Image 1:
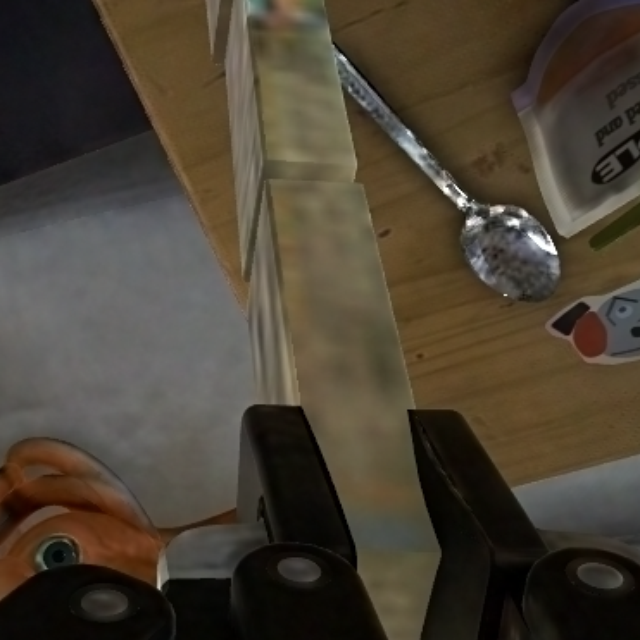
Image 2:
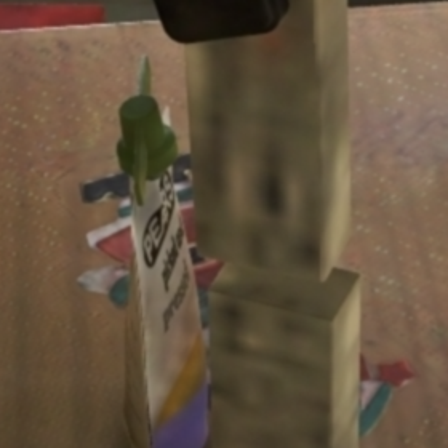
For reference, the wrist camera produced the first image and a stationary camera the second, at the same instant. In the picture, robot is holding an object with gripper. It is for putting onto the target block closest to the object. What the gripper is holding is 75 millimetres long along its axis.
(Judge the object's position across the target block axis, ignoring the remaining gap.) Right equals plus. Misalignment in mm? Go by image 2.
-2 mm
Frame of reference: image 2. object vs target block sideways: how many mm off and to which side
2 mm, left
